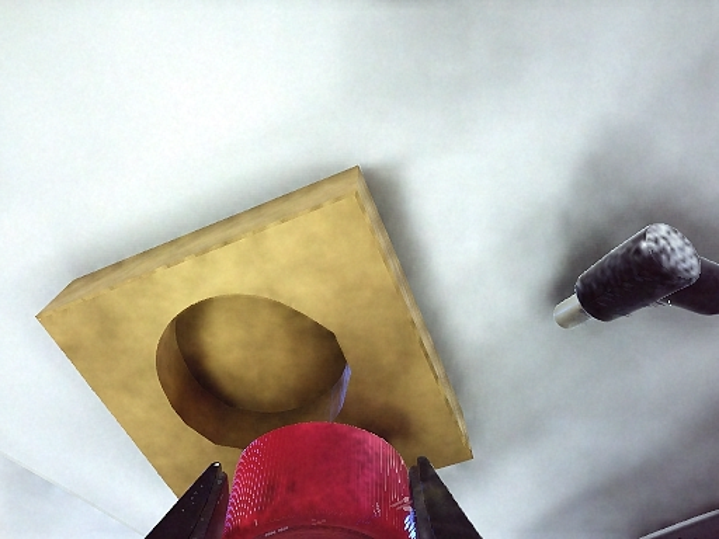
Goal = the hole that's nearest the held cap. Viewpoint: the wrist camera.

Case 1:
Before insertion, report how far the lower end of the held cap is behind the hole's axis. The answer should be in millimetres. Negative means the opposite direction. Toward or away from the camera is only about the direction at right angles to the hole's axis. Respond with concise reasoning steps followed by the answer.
Leading end at (326, 477), hole at (253, 379)
Gap along the axis ≈ 6.6 mm
Pushed straight in, it lands at (328, 451)
Its miss has a component of 59.5 px away from the viewer
Scale that way ≈ 4.05 px/mm
Offset = 59.5 / 4.05 = 14.7 mm
Answer: 14.7
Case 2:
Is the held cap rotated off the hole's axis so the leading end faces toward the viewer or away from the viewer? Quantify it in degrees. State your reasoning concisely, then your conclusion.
If it were straight, the held cap would be seen about 47° from end-on
It's seen about 54° from end-on
Its rear end leans 54 - 47 = 7° away from the viewer, so its leading end points toward the viewer
Answer: Toward, 7 degrees
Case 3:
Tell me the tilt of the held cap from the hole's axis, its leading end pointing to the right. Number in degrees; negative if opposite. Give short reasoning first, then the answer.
Leading end at (326, 477)
10 mm back along its center line: (323, 528)
If it were straight, that would be at (322, 523)
The difference has a component of 2.2 px to the right
At about 5.82 px/mm, that's 2.2 / 5.82 = 0.4 mm
Its rear end leans asin(0.4 / 10) = 2° that way, so its leading end points to the left
Answer: -2
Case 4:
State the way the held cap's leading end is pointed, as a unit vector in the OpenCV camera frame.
[0.00, -0.55, 0.83]
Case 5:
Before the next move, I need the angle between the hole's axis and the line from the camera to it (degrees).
39 degrees
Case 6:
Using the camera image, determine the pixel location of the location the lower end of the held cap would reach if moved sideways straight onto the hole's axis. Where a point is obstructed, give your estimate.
(245, 403)
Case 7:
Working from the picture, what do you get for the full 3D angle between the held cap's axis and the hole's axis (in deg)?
7 degrees
